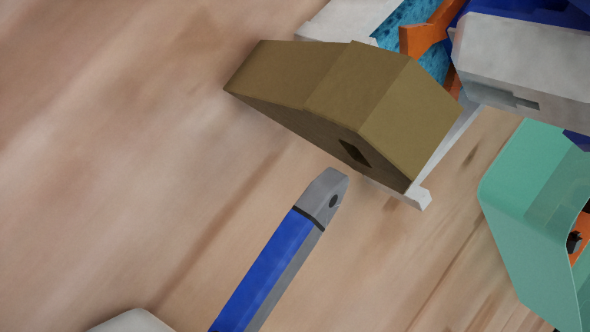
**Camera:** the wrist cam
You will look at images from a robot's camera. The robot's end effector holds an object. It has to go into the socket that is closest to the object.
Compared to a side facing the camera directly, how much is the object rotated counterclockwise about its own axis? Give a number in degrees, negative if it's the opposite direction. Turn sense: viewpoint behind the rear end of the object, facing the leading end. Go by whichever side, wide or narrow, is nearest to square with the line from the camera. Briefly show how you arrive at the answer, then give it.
Across its leading end, its midline runs from (330, 166) to (350, 177)
Square to the camera, that would run from (329, 165) to (351, 179)
So it's rolled about 25° counterclockwise
=> 25
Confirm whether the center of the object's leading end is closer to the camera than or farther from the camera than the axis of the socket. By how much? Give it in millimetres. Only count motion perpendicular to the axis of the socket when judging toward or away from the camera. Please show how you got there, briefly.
Leading end at (340, 172), socket at (354, 153)
Gap along the axis ≈ 7.1 mm
Pushed straight in, it lands at (355, 151)
Its miss has a component of 1.9 px closer to the camera
Scale that way ≈ 0.81 px/mm
Offset = 1.9 / 0.81 = 2.3 mm
=> closer, 2.3 mm
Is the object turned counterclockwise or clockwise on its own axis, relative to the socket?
clockwise
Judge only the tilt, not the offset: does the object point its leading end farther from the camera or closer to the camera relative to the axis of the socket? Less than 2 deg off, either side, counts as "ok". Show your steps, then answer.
If it were straight, the object would be seen about 80° from end-on
It's seen about 79° from end-on
Its rear end leans 80 - 79 = 1° closer to the camera, so its leading end points farther from the camera
=> ok
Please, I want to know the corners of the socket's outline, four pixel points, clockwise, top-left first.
(335, 137), (356, 146), (373, 169), (353, 159)
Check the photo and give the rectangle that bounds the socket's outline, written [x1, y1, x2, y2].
[335, 137, 373, 169]
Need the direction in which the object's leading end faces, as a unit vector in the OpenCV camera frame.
[0.56, -0.81, 0.16]
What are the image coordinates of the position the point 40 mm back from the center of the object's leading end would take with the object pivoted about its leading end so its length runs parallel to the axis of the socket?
(252, 294)
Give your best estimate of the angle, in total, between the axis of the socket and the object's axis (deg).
2 deg
